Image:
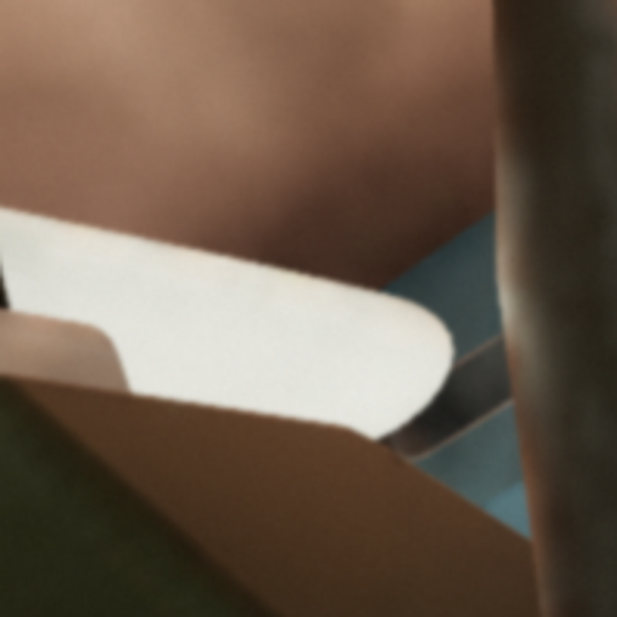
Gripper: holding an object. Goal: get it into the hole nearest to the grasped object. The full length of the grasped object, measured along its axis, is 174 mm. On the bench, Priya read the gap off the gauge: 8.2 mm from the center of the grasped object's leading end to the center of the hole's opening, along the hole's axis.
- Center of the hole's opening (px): [473, 388]
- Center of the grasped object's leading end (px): [420, 396]
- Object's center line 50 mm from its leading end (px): [47, 293]
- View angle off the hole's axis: 50°
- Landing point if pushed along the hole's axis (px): [467, 431]

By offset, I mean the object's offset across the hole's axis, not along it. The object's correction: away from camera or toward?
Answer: Away from the camera.

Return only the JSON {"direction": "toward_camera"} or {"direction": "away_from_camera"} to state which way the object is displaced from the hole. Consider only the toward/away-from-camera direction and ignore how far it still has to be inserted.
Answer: {"direction": "toward_camera"}

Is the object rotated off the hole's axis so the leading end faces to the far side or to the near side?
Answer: Far side

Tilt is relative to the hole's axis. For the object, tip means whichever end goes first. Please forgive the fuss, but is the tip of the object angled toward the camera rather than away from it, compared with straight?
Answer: No

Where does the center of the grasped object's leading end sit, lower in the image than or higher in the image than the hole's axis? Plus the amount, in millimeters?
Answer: Lower, 4.5 mm

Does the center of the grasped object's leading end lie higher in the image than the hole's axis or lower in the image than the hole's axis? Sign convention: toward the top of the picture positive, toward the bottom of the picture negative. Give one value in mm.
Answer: -4.5

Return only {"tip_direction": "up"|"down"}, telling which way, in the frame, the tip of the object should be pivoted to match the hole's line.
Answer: {"tip_direction": "down"}

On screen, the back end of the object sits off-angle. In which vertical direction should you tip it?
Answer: Up
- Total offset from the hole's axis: 5.5 mm
